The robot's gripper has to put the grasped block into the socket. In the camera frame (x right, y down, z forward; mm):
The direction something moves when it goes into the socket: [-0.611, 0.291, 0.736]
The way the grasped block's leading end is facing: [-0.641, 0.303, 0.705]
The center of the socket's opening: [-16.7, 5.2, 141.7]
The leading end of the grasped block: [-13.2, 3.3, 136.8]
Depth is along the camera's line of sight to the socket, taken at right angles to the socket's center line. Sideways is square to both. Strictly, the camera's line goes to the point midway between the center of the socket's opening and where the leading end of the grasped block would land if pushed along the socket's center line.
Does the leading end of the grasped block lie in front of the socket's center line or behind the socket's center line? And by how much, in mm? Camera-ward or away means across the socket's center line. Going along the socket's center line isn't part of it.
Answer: 0 mm

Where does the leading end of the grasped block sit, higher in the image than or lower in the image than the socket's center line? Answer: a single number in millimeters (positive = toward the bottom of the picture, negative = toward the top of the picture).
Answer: 0

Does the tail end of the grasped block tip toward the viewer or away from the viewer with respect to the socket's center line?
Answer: away
